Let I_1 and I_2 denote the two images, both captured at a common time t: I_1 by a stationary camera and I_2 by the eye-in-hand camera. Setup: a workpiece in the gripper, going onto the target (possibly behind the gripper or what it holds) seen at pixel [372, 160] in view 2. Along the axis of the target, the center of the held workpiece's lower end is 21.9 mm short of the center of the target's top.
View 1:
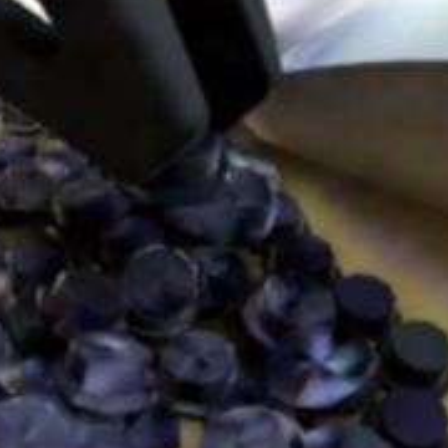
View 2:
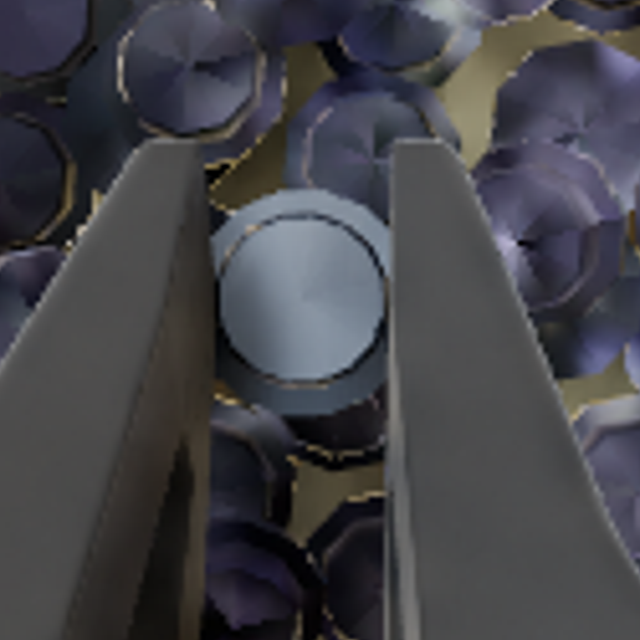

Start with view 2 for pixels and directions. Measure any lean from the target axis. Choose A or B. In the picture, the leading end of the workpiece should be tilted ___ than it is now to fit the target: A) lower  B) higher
B
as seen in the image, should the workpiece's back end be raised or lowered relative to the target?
it should be lowered.
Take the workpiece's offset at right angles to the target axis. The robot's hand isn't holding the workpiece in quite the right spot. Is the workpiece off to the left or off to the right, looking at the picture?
It's off to the left.
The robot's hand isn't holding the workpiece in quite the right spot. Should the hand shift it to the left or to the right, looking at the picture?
It should shift it to the right.
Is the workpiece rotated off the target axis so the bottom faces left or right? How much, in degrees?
left, 0.1°
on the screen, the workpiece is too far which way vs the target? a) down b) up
a
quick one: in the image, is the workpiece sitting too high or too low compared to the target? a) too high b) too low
b
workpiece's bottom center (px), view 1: (172, 169)
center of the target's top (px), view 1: (197, 355)
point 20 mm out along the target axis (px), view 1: (206, 229)
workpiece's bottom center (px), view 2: (304, 304)
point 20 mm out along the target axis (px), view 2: (373, 159)
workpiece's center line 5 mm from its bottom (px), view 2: (301, 299)
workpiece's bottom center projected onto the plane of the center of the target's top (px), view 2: (315, 281)
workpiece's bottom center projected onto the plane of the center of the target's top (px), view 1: (170, 306)
